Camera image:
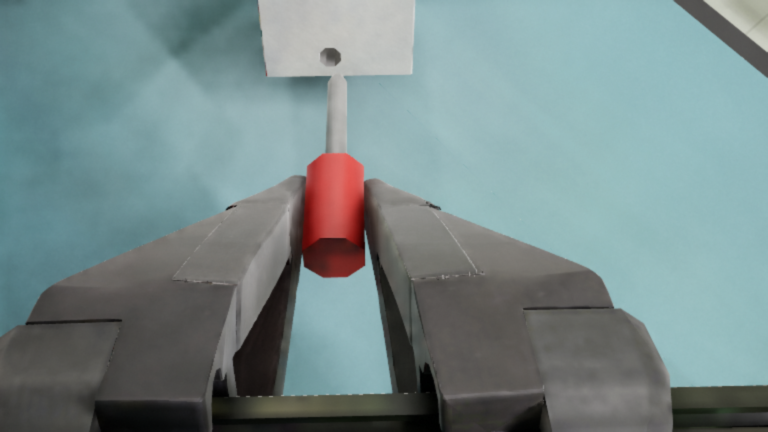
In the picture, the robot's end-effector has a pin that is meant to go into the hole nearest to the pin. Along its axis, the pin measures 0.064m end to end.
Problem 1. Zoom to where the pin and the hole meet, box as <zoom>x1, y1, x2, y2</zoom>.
<zoom>240, 0, 450, 210</zoom>
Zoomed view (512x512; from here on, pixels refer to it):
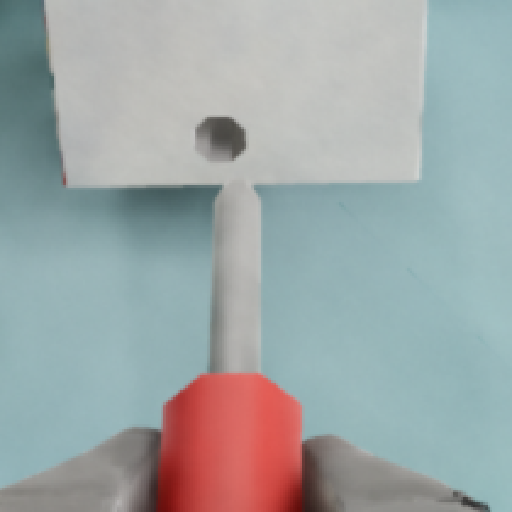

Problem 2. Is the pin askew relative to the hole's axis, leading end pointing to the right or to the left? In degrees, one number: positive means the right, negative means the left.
+1

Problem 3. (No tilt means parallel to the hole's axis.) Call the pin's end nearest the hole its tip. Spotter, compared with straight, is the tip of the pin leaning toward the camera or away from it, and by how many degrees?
Toward the camera, 3°

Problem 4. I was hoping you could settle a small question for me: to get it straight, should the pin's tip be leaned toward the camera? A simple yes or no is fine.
No

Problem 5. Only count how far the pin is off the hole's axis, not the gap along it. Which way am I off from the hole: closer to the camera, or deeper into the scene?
Closer to the camera.

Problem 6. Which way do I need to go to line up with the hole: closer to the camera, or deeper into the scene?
Deeper into the scene.

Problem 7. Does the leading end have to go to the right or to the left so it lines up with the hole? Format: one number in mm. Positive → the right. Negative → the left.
-2.2

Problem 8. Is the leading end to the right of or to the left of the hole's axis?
right

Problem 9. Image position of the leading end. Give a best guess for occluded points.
[238, 185]

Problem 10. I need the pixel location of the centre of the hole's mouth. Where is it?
[219, 139]

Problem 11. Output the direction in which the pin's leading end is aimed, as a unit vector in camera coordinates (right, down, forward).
[-0.03, -0.73, 0.68]

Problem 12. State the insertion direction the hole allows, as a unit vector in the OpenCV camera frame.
[-0.05, -0.70, 0.72]

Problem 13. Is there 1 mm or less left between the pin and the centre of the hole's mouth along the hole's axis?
no

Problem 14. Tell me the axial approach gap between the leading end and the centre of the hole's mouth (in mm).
21.9 mm

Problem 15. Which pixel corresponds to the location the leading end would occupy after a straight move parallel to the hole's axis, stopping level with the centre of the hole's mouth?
[238, 83]

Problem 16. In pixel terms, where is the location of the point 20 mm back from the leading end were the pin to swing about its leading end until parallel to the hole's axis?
[238, 294]

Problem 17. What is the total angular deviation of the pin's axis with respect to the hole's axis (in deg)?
3°
